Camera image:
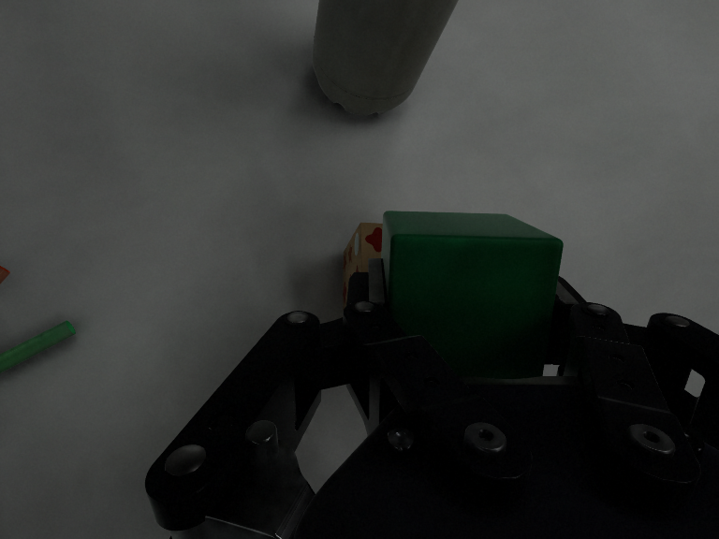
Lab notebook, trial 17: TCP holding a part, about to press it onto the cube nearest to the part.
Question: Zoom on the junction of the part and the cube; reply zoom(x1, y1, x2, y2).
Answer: zoom(300, 160, 570, 430)
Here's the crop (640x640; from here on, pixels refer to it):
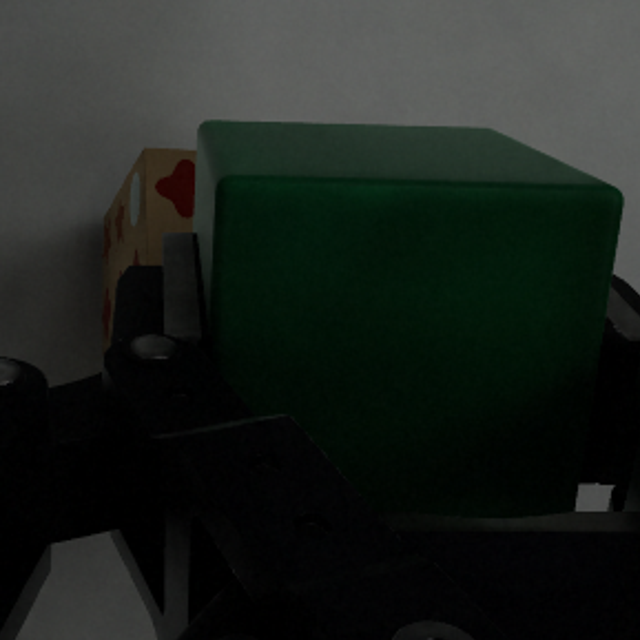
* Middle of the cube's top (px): (274, 275)
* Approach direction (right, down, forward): [-0.21, 0.23, 0.95]
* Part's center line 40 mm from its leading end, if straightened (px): (448, 198)
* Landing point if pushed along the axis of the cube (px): (273, 302)

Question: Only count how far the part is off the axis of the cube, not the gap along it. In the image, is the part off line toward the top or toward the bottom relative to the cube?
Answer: Toward the bottom

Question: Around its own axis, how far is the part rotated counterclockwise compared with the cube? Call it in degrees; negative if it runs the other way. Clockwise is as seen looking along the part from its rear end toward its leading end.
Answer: 1

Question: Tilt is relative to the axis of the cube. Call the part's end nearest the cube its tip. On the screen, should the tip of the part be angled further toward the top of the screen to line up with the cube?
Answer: No

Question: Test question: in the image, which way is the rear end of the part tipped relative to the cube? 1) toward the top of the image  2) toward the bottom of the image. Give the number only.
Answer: 2

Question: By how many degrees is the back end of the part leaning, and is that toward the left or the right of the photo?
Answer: 10°, toward the left.
